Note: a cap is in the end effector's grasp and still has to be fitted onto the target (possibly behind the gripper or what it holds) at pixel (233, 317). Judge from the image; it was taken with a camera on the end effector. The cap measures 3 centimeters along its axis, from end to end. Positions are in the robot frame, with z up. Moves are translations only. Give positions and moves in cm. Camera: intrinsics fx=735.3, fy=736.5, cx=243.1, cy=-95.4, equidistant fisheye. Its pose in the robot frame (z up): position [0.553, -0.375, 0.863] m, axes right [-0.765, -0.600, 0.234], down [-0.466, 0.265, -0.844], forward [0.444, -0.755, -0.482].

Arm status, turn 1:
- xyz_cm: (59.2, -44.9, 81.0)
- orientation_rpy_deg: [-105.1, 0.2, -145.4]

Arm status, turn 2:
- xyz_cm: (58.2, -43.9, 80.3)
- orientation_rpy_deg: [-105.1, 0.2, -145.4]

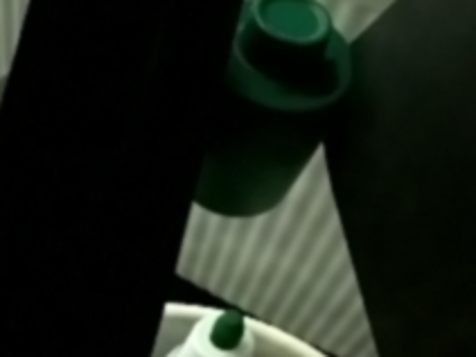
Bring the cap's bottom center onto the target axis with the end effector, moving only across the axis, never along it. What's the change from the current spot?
(-1.0, 0.1, 0.0)

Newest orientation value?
[-105.1, 0.2, -145.4]

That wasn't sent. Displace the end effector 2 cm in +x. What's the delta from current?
(2.0, 0.0, 0.0)
